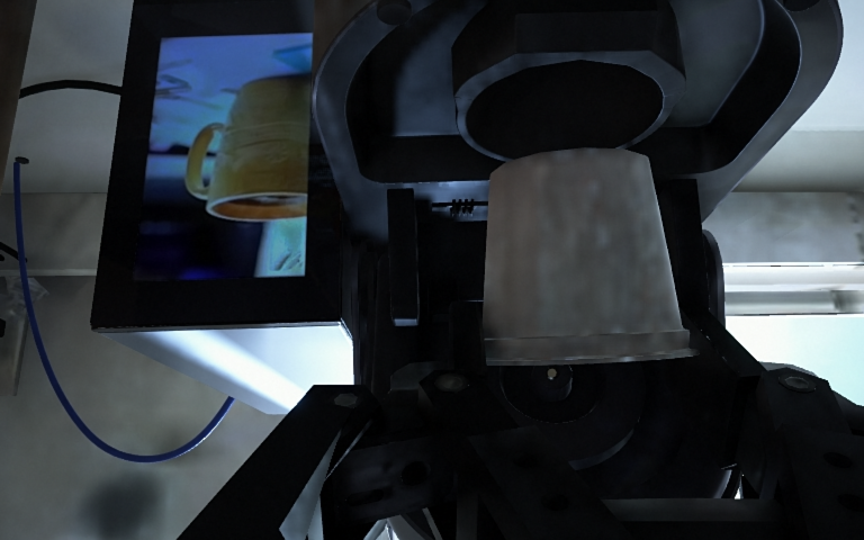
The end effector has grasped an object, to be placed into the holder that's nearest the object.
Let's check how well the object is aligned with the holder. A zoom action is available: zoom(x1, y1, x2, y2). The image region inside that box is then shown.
zoom(360, 20, 800, 460)
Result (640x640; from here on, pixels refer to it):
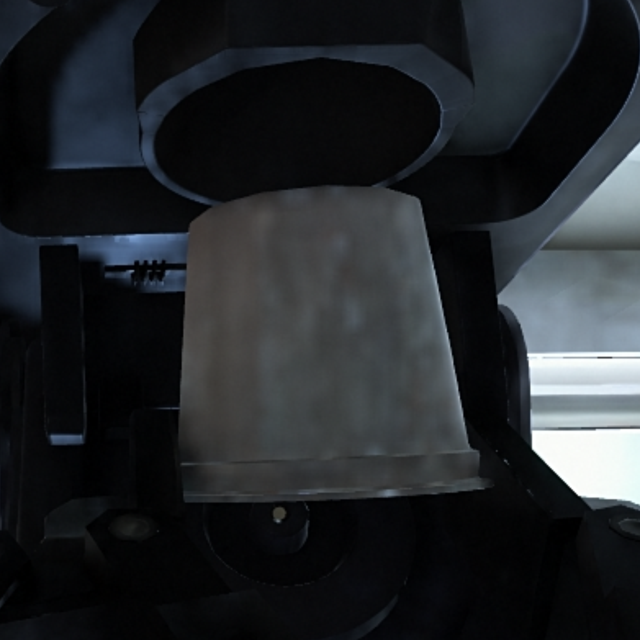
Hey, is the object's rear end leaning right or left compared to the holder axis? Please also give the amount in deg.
2° left
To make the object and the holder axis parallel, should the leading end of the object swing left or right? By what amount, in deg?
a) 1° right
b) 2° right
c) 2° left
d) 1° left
c
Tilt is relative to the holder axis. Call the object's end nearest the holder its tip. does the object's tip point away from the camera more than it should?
no
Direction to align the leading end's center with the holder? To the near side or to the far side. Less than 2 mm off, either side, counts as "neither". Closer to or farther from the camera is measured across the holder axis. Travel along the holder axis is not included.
neither
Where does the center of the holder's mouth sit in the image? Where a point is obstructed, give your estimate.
[294, 139]
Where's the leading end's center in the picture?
[303, 214]
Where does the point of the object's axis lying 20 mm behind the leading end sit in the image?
[312, 337]
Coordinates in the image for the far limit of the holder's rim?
[301, 202]
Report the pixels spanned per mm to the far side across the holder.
3.1
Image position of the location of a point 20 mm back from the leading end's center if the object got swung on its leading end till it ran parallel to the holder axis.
[315, 330]
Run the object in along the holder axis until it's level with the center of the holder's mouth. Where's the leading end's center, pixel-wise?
[296, 142]
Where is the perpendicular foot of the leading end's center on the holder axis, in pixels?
[302, 211]
